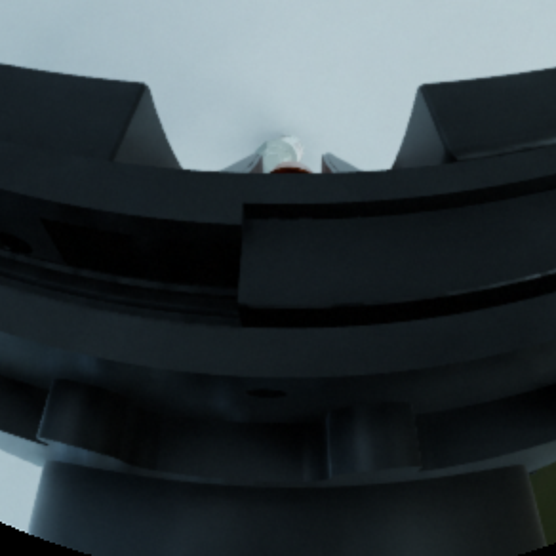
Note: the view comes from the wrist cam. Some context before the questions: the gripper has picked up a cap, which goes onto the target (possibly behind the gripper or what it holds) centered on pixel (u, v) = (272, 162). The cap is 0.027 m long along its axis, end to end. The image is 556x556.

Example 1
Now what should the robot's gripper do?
Tilt the cap's rear end 3 deg right and 8 deg up in the image, pivoting on its leading end. Shift the cap 7 mm left and 5 mm up in the image. Then push it straight on.
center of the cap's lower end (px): x=292, y=182
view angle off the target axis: 5 deg
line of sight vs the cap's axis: 14 deg
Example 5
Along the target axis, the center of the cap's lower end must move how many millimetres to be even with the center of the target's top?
Hard to tell from nearly end-on: about 22 to 44 mm. A side view would settle it.
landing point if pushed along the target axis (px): x=293, y=174
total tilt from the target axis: 8 deg
